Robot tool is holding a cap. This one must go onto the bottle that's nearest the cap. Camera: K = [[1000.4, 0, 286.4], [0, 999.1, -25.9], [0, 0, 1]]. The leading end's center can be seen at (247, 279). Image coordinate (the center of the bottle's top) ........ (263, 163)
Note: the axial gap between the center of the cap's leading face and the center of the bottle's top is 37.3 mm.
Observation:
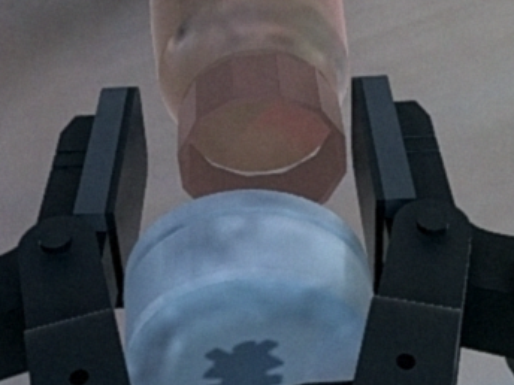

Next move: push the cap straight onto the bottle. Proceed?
Not yet. Shift the cap 3.9 mm to the right and 7.4 mm away from the viewer. Then guide it straight on.

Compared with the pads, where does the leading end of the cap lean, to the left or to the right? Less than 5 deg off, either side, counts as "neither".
neither
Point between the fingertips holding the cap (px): (248, 134)
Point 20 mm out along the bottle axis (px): (267, 235)
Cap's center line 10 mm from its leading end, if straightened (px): (249, 328)
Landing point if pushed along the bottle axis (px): (242, 136)
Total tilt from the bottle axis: 0 deg
